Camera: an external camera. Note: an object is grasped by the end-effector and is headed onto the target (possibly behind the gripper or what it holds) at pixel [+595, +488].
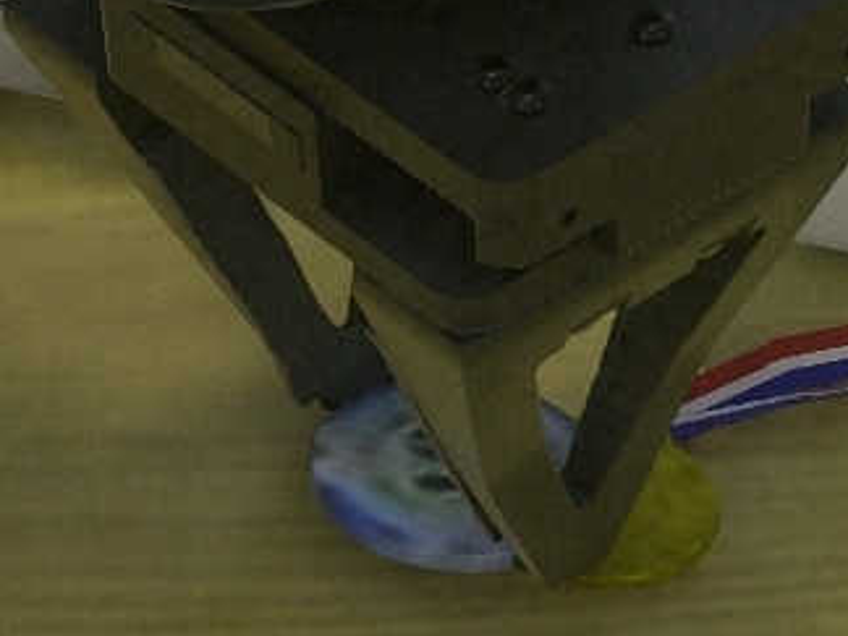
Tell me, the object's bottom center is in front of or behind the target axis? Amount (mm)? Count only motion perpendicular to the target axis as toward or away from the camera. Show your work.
Bottom at (457, 481), target at (595, 488)
Gap along the axis ≈ 1.4 mm
Pushed straight on, it lands at (455, 489)
Its miss has a component of 21.3 px toward the viewer
Scale that way ≈ 4.41 px/mm
Offset = 21.3 / 4.41 = 4.8 mm
=> 4.8 mm in front
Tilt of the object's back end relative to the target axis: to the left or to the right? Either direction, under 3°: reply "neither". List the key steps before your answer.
Bottom at (457, 481)
10 mm back along its center line: (463, 423)
If it were straight, that would be at (465, 423)
The difference has a component of 1.7 px to the left
At about 7.44 px/mm, that's 1.7 / 7.44 = 0.2 mm
Its back end leans asin(0.2 / 10) = 1° that way, so its bottom points to the right
=> neither
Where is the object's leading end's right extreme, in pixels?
(603, 500)
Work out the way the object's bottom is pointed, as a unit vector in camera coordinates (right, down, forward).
[-0.13, 0.81, 0.57]
